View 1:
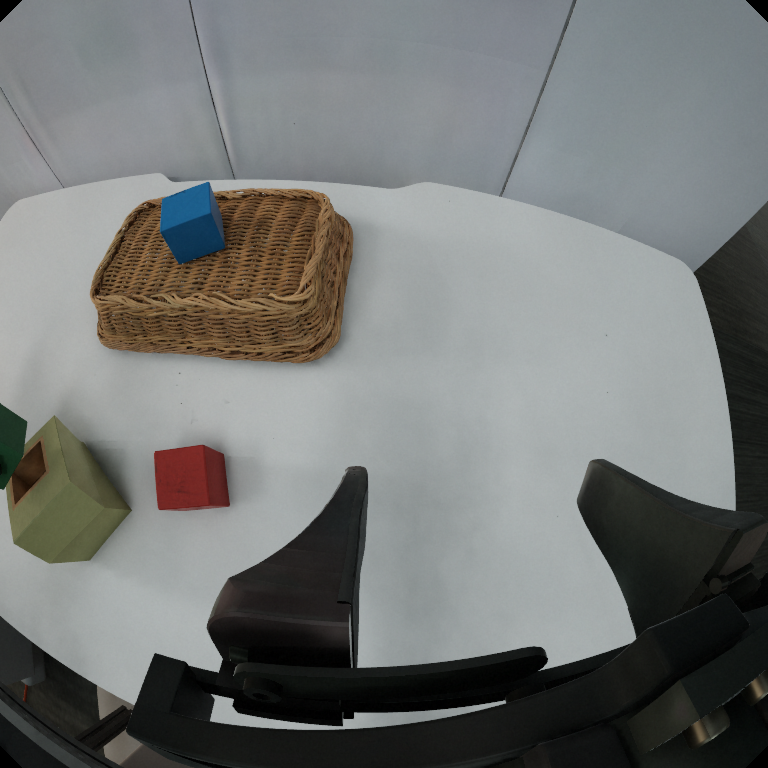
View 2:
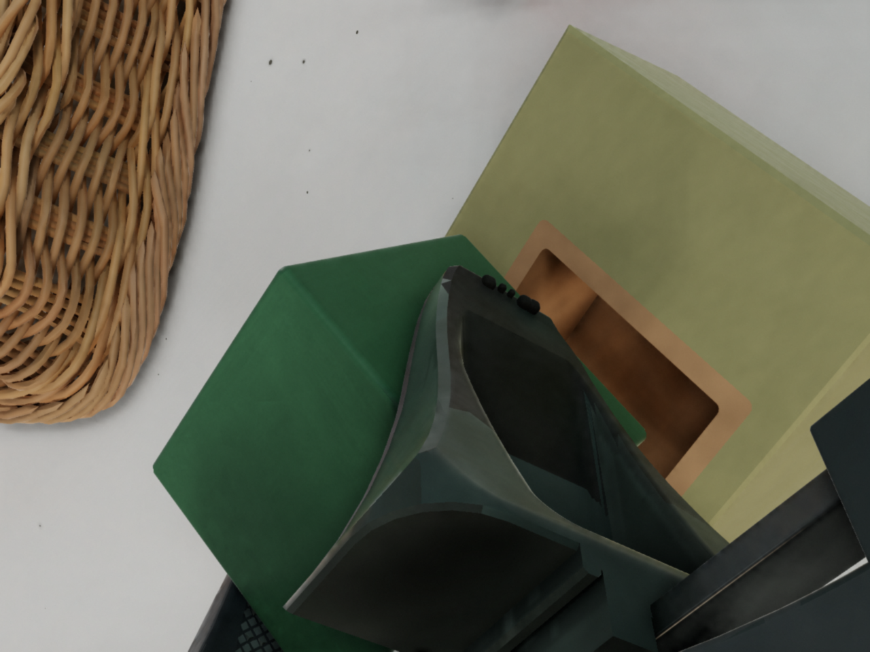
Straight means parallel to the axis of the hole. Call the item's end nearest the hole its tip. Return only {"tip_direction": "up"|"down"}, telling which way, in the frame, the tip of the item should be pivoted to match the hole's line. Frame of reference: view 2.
{"tip_direction": "down"}
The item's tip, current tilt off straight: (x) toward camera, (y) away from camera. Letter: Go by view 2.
y
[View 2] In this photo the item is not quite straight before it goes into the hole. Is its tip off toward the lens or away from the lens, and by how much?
Away from the lens, 7°
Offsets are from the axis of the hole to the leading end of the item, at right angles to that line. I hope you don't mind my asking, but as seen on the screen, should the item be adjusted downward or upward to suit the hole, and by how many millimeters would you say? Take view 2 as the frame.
Downward, 2 mm
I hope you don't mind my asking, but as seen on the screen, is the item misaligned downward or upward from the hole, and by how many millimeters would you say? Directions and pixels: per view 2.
Upward, 2 mm
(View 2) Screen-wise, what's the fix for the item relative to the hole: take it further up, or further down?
Take it further down on the screen.
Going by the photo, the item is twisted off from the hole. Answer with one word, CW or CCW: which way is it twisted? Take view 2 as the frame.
CW
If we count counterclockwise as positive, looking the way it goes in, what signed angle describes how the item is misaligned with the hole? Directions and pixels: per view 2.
-10°
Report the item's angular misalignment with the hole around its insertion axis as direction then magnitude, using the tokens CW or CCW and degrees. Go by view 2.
CW 10
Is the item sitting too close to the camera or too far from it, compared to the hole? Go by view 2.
Too far
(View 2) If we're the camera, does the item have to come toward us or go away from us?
toward us
